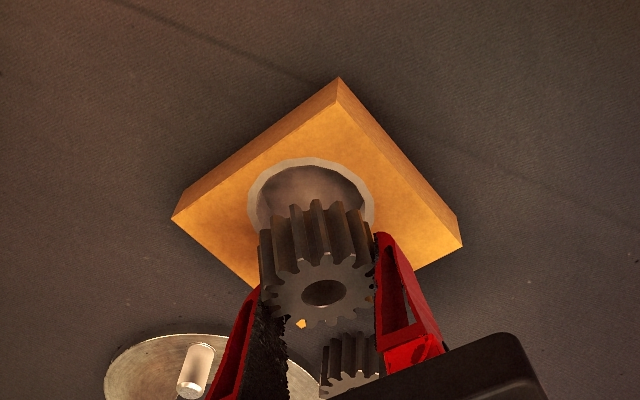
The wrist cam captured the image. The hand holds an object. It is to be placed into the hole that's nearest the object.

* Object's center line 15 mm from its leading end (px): (319, 270)
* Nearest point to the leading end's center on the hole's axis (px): (306, 238)

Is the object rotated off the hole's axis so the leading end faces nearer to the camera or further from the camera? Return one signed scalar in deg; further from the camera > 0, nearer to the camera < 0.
-6.5

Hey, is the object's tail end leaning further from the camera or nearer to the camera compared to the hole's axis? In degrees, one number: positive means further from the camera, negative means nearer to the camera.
+6.5
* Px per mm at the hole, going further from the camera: 2.0
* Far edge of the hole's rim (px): (305, 252)

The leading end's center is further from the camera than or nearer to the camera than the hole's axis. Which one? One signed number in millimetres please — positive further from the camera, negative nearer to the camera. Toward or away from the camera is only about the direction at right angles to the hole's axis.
-0.3
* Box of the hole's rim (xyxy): [256, 165, 365, 253]
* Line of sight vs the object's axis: 48.8°
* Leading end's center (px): (313, 239)
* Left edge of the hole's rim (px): (255, 204)
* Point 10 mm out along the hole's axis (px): (308, 227)
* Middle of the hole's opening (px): (310, 211)
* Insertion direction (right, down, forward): [0.07, -0.59, 0.80]
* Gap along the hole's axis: 16.7 mm
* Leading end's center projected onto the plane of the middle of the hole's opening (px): (317, 211)
